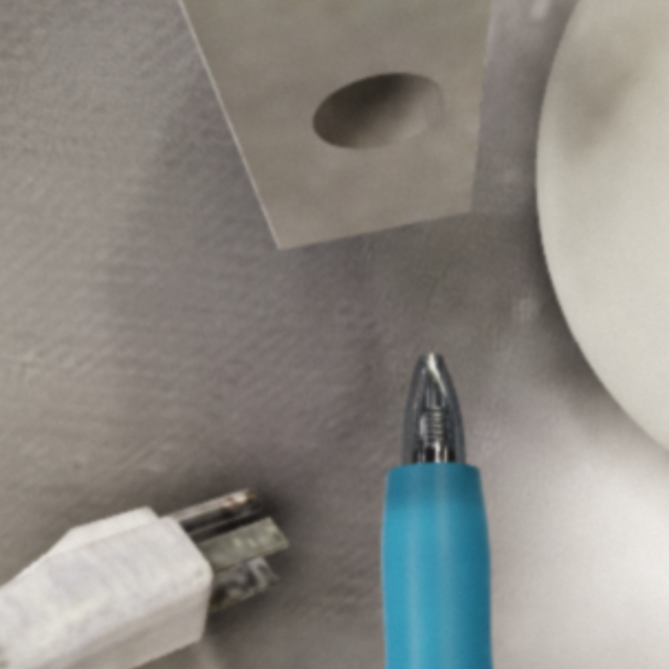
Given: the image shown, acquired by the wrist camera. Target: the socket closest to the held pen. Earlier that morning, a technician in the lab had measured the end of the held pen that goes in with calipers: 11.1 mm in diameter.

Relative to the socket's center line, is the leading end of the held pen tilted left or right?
right
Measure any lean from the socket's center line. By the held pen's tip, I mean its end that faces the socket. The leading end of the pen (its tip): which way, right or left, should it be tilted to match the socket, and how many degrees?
Left, 10°
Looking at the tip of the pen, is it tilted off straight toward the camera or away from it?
Away
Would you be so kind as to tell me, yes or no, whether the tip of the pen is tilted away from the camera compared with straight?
Yes
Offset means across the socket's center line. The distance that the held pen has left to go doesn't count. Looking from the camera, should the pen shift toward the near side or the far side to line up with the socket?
Far side
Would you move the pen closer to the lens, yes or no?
No
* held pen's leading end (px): (430, 357)
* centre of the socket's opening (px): (379, 113)
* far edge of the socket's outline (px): (386, 145)
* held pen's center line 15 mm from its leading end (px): (434, 498)
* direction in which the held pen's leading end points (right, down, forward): [-0.03, -0.99, 0.16]
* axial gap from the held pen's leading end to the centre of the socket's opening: 29 mm
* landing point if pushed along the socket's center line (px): (376, 98)
